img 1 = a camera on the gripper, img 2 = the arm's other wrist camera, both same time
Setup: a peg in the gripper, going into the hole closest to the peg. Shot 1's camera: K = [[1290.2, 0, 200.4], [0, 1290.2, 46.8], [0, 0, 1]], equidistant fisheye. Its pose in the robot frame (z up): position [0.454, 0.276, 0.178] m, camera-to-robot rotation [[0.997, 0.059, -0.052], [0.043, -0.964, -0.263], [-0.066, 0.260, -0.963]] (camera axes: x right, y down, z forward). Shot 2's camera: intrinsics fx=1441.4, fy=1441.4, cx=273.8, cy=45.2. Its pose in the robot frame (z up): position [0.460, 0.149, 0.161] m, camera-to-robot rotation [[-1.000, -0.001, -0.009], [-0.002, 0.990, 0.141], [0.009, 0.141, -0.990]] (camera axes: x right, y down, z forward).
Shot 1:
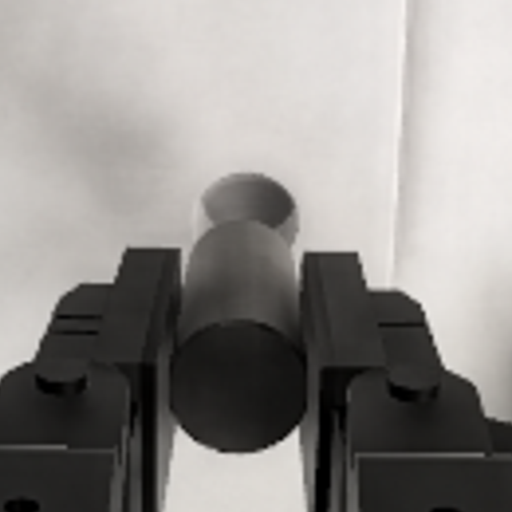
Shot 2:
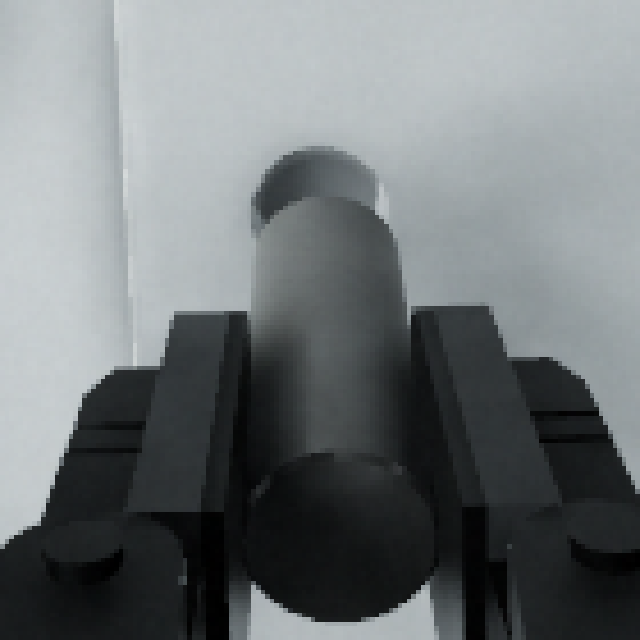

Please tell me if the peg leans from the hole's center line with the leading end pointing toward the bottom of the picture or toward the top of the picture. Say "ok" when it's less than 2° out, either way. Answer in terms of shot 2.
Up
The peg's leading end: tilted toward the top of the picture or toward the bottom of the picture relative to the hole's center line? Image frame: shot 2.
Up
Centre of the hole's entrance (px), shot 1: (245, 222)
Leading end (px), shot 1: (241, 272)
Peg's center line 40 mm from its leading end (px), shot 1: (238, 362)
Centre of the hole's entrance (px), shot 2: (319, 214)
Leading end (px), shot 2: (326, 260)
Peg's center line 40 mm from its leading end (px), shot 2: (336, 473)
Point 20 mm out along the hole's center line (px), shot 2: (326, 260)
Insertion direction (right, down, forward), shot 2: [-0.01, -0.14, 0.99]
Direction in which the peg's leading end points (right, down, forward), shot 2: [0.01, -0.31, 0.95]
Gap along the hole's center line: 19 mm
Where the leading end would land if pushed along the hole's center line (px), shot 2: (319, 215)
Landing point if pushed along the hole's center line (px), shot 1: (245, 221)
